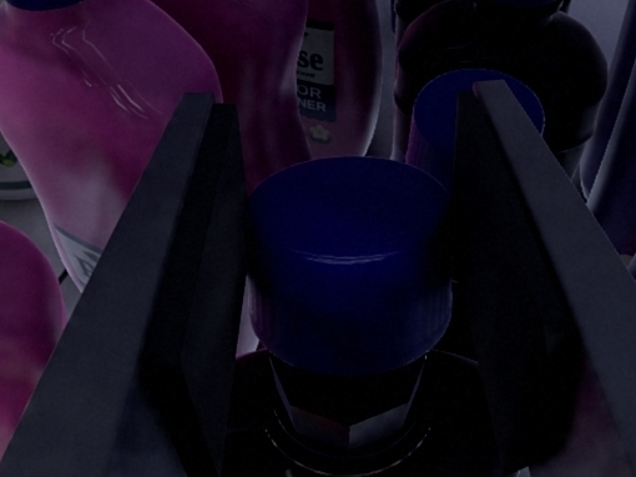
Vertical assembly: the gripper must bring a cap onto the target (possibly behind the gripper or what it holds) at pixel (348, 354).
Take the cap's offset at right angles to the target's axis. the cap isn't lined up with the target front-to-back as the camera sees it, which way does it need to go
forward, toward the camera

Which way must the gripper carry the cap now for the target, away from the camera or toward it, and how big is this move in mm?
Toward the camera, 4 mm.

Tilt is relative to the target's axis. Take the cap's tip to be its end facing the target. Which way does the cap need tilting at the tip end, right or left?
Left

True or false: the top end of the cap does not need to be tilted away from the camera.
True

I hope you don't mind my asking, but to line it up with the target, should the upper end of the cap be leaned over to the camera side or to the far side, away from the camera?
Camera side

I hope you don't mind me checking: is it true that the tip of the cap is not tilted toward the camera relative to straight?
No
